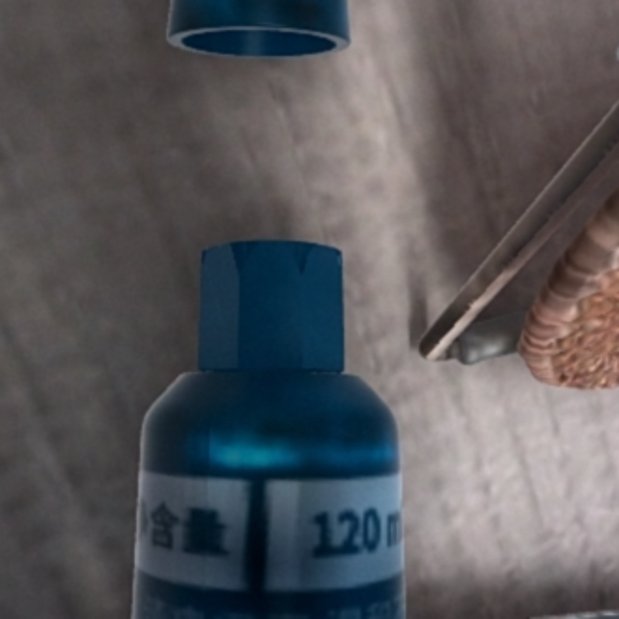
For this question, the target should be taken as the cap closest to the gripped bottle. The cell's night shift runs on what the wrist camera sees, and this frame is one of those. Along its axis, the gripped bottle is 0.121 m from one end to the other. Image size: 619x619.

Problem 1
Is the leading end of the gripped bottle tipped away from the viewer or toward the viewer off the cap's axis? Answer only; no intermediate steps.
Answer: Away
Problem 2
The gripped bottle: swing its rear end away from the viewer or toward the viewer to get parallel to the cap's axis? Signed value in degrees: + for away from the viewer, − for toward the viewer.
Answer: 18
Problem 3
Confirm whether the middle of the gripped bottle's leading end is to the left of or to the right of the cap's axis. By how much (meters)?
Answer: Right, 0.0031 m
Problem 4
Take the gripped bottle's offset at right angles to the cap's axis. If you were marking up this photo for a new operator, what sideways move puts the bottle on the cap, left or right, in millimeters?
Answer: Left, 3.1 mm
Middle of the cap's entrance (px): (258, 44)
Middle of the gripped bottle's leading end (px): (272, 255)
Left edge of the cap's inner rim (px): (180, 42)
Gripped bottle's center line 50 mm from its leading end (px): (269, 577)
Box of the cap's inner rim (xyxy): [181, 29, 336, 56]
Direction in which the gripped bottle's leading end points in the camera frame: [0.01, -0.97, 0.25]
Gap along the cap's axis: 0.0355 m
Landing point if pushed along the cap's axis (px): (277, 43)
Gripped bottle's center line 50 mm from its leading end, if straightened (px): (265, 540)
